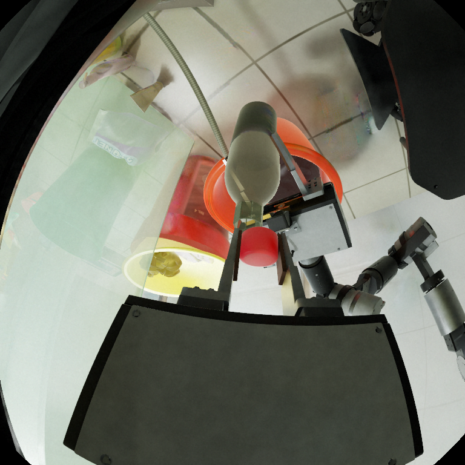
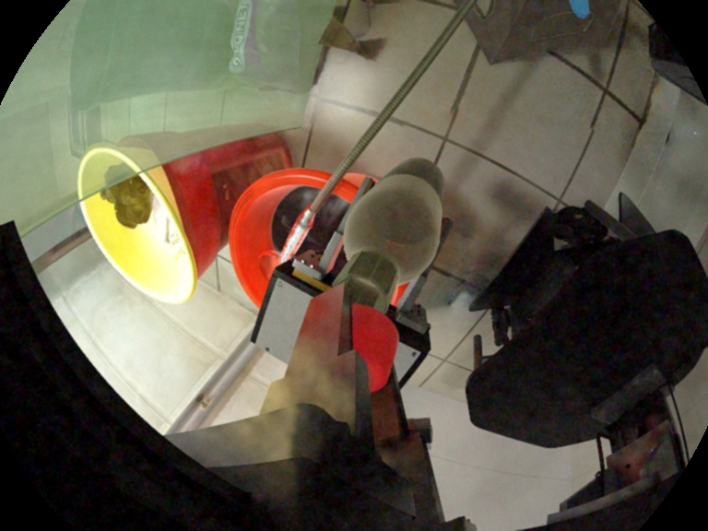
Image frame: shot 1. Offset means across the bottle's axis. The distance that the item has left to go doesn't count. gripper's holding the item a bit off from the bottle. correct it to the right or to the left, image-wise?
to the left

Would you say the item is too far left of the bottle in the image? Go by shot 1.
No

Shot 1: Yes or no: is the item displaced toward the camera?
No

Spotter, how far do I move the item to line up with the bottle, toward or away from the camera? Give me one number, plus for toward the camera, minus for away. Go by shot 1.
+2.0 mm

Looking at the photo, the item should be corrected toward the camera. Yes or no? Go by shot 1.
Yes
